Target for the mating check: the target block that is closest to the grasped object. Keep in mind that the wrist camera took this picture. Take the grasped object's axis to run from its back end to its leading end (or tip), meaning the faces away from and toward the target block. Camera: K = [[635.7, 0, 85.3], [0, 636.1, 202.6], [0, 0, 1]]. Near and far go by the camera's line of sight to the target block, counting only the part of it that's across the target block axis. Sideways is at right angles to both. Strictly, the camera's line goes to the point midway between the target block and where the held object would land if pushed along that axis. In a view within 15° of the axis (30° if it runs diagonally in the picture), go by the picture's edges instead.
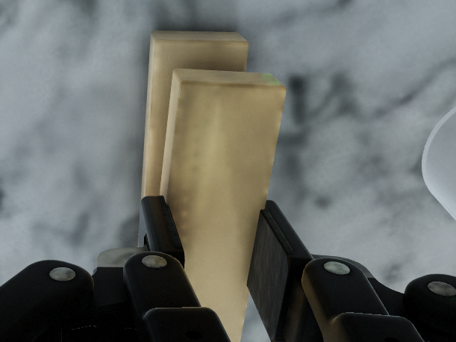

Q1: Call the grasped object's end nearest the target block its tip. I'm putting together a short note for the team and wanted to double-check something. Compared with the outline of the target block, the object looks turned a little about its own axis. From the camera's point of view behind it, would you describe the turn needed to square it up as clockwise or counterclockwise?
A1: Counterclockwise
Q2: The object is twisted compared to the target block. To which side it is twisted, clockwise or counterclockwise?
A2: Clockwise
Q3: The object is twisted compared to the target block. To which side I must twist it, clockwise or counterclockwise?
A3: Counterclockwise
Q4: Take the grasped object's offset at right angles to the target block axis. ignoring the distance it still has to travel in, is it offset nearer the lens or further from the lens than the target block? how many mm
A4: further from the lens, 6 mm
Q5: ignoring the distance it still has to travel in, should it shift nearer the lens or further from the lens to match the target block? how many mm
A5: nearer the lens, 6 mm
